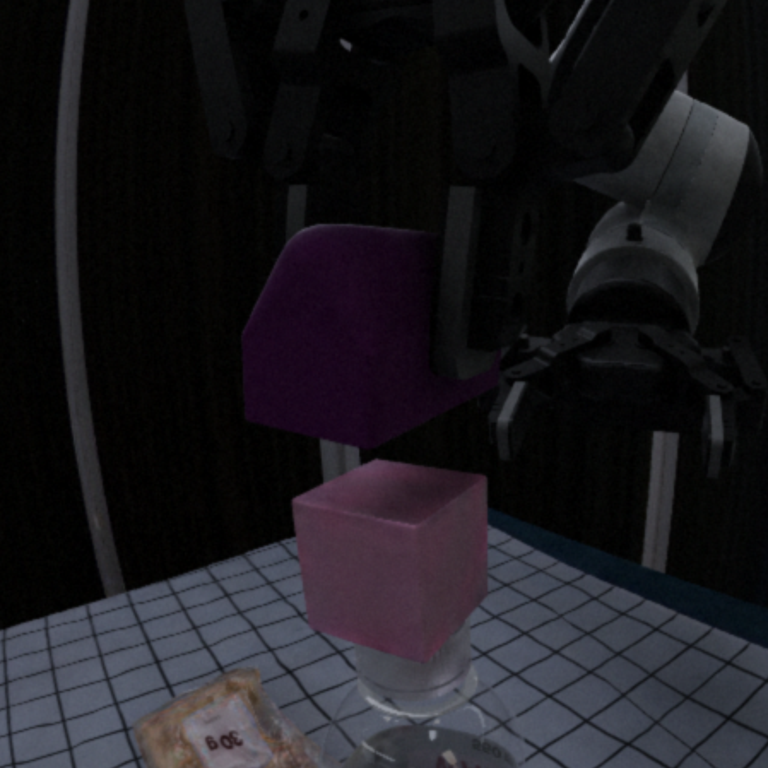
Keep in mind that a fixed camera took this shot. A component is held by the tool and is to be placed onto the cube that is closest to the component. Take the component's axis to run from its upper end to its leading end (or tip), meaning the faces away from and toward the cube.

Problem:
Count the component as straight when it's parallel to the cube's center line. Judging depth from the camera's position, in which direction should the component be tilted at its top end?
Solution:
Away from the camera's position
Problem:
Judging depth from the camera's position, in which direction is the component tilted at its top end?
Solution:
Toward the camera's position
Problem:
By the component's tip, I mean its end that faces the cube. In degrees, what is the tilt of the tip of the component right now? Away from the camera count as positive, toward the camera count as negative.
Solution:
+4°
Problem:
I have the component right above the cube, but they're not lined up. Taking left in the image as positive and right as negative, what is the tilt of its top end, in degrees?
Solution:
-4°
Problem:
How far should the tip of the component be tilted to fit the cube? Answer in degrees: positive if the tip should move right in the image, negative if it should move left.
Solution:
+4°
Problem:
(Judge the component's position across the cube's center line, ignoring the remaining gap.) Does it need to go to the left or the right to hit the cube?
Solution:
right
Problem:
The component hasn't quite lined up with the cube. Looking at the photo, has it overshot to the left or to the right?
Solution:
It has overshot to the left.
